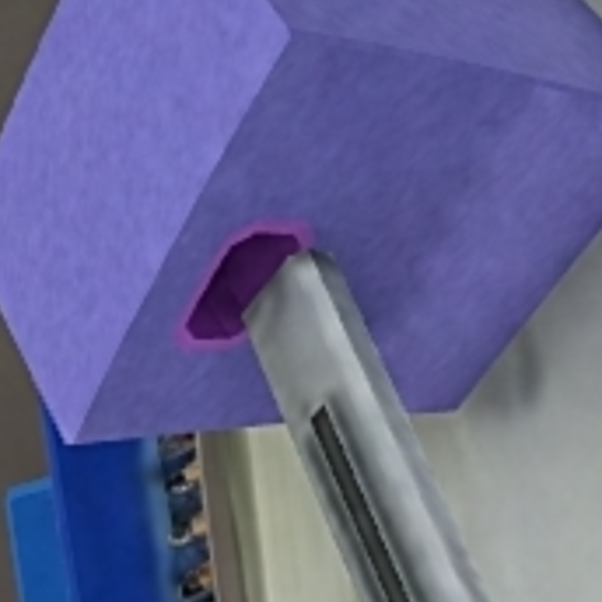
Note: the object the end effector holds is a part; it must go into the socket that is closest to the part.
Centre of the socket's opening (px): (242, 287)
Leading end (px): (287, 289)
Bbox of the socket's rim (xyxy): [185, 232, 301, 339]
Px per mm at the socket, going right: 11.5
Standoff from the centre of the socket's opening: 4.6 mm
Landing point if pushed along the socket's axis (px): (264, 253)
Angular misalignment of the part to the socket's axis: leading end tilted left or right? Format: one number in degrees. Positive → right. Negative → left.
+8
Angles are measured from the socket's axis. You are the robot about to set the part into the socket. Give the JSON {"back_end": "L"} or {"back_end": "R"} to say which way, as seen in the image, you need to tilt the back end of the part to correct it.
{"back_end": "R"}
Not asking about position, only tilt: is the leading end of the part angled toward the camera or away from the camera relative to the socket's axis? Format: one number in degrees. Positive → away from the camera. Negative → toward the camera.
-1
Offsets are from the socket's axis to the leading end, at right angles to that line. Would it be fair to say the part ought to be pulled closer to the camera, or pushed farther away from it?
pushed
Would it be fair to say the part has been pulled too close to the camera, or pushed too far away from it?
pulled
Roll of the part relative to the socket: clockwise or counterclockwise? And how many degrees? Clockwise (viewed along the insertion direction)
3 deg clockwise
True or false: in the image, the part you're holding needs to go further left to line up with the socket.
True
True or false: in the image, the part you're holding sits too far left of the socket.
False
